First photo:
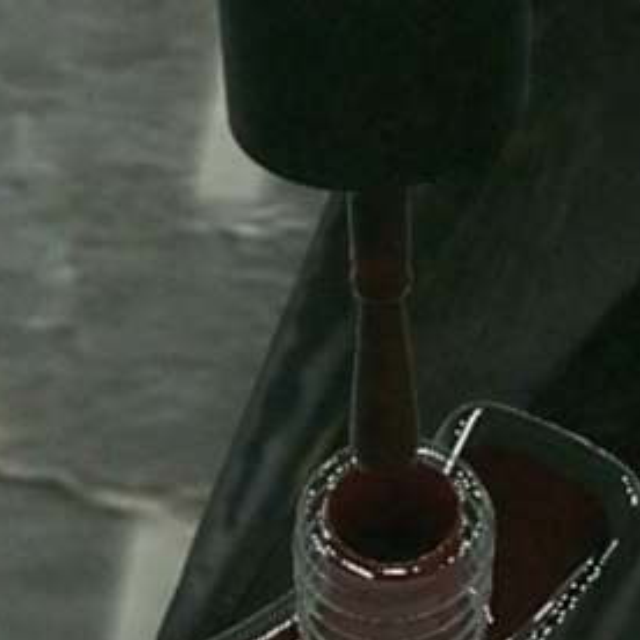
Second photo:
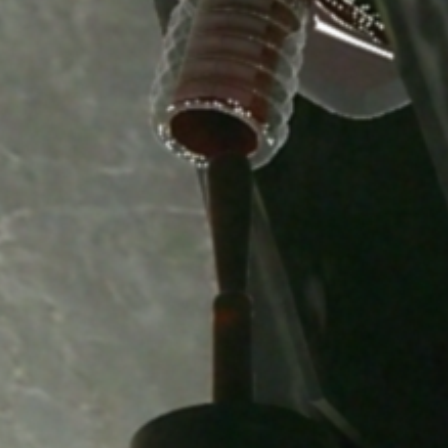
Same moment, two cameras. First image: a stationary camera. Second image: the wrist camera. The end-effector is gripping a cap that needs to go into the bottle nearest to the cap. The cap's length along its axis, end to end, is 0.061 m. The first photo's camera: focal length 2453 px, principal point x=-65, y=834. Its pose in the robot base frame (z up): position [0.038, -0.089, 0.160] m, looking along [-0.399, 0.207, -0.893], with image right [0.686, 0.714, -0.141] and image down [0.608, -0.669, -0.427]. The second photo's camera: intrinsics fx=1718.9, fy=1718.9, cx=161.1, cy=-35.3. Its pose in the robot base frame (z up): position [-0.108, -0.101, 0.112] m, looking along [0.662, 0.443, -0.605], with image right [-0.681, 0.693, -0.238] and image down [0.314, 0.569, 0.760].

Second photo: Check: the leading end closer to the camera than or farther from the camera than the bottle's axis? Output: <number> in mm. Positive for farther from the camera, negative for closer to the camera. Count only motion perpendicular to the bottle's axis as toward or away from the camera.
-0.6

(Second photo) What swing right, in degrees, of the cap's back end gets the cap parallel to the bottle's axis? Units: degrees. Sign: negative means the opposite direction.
-12.3

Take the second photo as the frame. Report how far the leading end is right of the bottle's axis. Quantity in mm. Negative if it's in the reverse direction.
1.8

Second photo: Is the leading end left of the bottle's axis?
No

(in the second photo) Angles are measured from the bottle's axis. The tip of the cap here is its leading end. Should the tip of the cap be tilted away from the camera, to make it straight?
No

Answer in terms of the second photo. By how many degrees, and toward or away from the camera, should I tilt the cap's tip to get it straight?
3.3 degrees, toward the camera.

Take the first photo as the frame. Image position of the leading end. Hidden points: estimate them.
x=386, y=462

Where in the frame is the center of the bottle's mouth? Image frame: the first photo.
x=393, y=509

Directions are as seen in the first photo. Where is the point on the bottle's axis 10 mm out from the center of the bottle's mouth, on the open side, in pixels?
x=397, y=410

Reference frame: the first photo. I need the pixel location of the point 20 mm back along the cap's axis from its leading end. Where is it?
x=377, y=182

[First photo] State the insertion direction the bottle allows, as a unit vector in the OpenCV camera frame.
[0.14, 0.43, 0.89]

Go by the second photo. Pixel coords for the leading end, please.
x=229, y=159

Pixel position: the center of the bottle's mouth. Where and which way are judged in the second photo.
x=213, y=135

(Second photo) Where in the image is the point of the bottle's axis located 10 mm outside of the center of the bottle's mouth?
x=185, y=238

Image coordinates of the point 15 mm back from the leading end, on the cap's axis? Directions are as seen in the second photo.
x=230, y=324

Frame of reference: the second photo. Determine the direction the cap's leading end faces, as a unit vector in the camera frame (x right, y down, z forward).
[0.02, -0.76, 0.65]

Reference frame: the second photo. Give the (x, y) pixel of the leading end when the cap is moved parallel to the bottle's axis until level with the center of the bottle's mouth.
x=235, y=137

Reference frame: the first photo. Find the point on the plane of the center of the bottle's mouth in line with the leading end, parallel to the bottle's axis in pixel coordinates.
x=385, y=483
